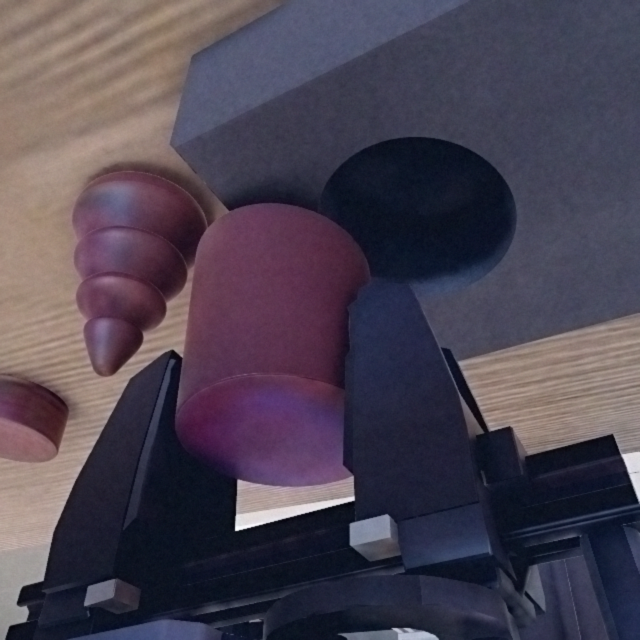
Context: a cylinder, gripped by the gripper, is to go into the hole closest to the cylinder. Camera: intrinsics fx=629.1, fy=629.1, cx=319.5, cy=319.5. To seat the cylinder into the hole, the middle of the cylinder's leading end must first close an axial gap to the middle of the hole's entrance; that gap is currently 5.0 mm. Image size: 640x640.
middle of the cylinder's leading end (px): (285, 274)
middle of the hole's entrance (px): (416, 227)
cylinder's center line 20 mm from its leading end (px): (286, 349)
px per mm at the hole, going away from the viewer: 3.5
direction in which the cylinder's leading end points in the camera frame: [-0.05, -0.78, 0.63]
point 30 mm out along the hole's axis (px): (430, 346)
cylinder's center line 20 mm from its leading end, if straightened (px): (280, 350)
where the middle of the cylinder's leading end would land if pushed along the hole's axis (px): (286, 257)
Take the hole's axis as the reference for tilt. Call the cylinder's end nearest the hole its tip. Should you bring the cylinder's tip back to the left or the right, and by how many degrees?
The right, 4°
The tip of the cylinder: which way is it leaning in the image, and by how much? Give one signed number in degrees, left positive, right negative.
4°
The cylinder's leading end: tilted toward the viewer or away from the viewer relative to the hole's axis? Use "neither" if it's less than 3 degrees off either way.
neither
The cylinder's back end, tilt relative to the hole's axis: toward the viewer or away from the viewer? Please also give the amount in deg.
1 degree toward
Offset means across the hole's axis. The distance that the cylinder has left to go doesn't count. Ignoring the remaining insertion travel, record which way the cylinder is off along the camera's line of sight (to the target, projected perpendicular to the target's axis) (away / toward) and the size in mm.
Away, 7.8 mm
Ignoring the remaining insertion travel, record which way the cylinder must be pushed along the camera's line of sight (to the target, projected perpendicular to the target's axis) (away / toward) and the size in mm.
Toward, 7.8 mm
